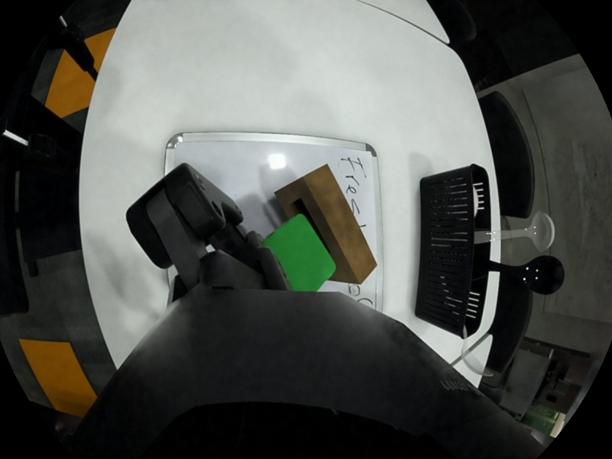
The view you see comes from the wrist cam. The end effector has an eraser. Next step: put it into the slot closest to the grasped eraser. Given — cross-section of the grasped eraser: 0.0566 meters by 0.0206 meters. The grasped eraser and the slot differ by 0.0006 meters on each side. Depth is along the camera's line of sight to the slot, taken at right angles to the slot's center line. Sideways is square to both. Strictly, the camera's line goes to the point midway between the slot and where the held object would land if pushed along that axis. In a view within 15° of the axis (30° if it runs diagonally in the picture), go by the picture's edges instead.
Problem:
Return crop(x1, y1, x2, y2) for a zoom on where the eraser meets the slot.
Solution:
crop(260, 150, 410, 300)
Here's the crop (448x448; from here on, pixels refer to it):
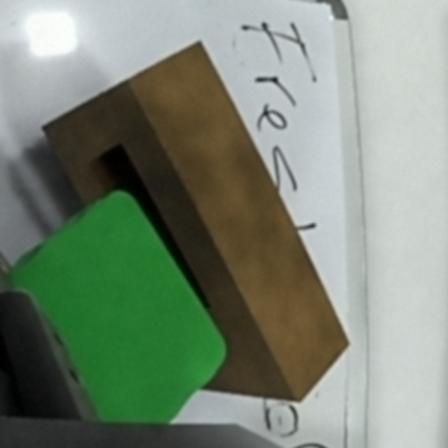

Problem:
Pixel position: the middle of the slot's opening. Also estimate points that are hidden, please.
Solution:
(147, 231)

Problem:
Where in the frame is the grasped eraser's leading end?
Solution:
(159, 275)

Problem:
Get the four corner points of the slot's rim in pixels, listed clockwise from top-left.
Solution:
(85, 158), (122, 143), (212, 308), (170, 308)

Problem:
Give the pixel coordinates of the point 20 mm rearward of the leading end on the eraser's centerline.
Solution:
(112, 318)

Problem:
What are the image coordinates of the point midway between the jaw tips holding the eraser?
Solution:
(38, 373)

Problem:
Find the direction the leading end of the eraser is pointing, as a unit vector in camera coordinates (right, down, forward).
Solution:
[0.63, -0.52, 0.57]

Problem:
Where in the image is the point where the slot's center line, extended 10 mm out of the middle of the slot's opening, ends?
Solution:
(125, 248)

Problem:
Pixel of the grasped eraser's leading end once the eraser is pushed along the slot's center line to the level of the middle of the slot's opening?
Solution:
(196, 245)

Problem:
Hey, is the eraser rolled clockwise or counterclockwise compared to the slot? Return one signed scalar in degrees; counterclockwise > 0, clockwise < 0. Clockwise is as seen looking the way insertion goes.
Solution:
4

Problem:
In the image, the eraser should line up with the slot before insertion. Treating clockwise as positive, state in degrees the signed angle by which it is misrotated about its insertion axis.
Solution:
-4°

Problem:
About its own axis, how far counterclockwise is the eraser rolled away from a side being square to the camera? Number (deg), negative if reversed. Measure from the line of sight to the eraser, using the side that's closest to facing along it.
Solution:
-16

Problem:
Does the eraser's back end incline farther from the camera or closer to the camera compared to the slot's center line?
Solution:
closer

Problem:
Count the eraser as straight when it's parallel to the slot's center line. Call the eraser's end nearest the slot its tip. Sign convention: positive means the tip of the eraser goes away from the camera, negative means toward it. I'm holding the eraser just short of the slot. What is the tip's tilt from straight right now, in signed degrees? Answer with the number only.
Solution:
4

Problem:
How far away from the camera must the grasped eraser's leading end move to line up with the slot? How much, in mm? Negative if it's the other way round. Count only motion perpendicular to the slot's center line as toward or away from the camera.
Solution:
16.3

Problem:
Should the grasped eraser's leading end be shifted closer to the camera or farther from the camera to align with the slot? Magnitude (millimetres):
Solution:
16.3 mm farther

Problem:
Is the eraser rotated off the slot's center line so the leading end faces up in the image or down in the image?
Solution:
up

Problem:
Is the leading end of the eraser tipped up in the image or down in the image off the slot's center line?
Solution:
up

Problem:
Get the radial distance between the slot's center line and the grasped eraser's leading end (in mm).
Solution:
20.4
